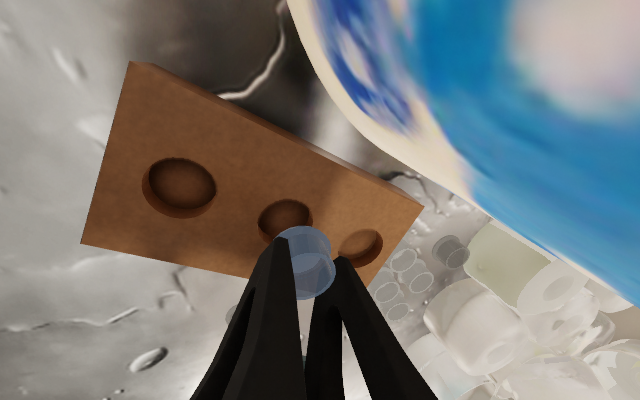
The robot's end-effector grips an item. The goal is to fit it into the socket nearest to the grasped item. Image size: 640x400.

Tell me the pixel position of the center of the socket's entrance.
(285, 224)
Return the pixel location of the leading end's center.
(299, 251)
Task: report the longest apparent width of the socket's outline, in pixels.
56 px
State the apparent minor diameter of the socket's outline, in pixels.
47 px
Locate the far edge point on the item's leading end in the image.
(305, 274)
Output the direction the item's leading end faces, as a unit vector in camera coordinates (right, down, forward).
[-0.25, -0.44, 0.87]
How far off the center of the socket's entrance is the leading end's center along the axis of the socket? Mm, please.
24.9 mm
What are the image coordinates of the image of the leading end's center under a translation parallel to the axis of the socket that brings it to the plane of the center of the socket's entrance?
(288, 217)
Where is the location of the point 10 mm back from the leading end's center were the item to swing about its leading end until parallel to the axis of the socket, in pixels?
(305, 270)
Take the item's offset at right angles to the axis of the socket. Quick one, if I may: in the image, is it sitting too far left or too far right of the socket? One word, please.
right
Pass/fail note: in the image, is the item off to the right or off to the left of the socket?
Off to the right
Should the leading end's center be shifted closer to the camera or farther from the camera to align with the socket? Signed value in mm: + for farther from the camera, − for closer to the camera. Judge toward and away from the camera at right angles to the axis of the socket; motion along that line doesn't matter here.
3.2
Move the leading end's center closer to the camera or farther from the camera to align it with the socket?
Farther
